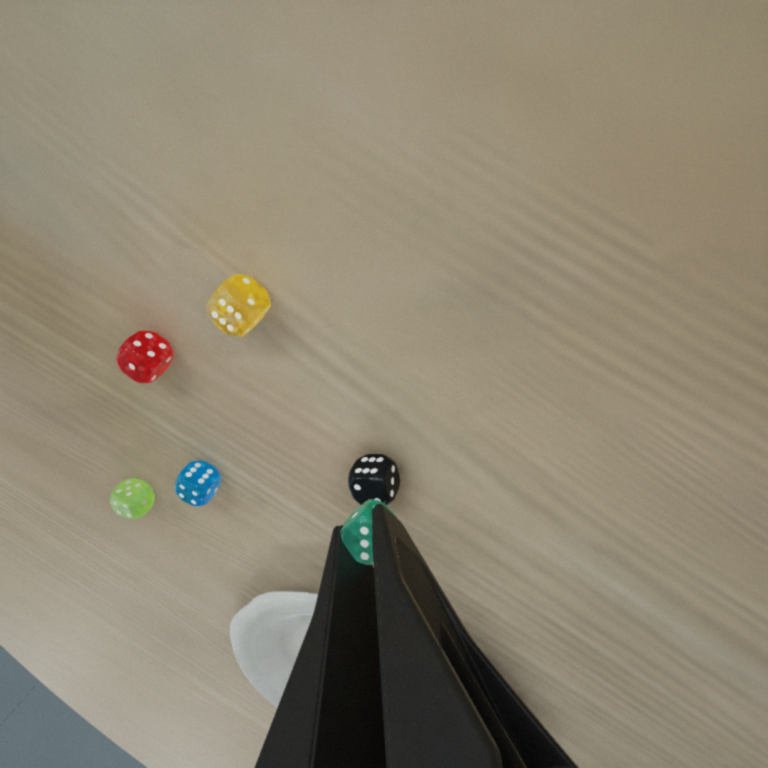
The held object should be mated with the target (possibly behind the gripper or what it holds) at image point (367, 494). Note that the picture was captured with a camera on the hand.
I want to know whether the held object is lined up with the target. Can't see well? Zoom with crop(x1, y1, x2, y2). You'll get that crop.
crop(330, 470, 460, 600)
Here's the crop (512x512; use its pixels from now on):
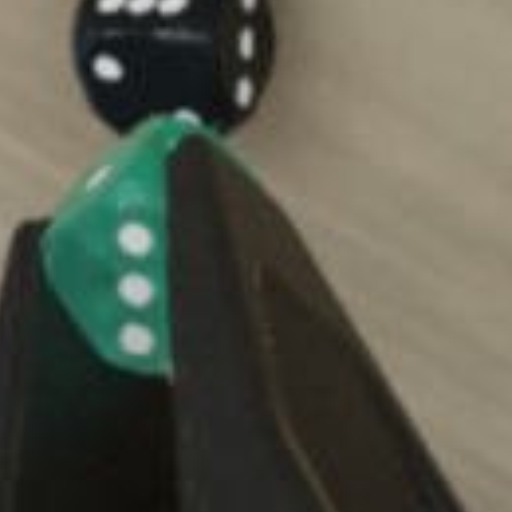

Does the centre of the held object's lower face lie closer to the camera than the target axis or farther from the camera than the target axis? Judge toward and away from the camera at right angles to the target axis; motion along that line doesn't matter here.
Closer

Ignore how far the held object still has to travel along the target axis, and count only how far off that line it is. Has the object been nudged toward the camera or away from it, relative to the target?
Toward it

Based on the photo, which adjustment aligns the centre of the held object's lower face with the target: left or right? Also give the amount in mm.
Left, 6.3 mm

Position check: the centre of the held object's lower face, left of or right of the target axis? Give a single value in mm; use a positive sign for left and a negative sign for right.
-6.3

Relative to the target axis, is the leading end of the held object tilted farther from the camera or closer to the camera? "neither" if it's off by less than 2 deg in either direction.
Farther

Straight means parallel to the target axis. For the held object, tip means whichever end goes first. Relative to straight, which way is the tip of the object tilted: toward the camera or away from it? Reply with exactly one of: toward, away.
away
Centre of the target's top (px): (147, 95)
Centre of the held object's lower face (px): (179, 198)
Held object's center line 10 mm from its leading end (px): (149, 262)
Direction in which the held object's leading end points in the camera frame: [0.22, -0.24, 0.95]
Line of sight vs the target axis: 50 deg
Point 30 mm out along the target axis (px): (4, 371)

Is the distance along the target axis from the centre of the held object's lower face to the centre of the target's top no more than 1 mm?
No
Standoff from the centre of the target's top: 11.0 mm
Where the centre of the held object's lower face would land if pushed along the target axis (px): (224, 103)
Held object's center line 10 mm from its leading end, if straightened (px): (135, 293)
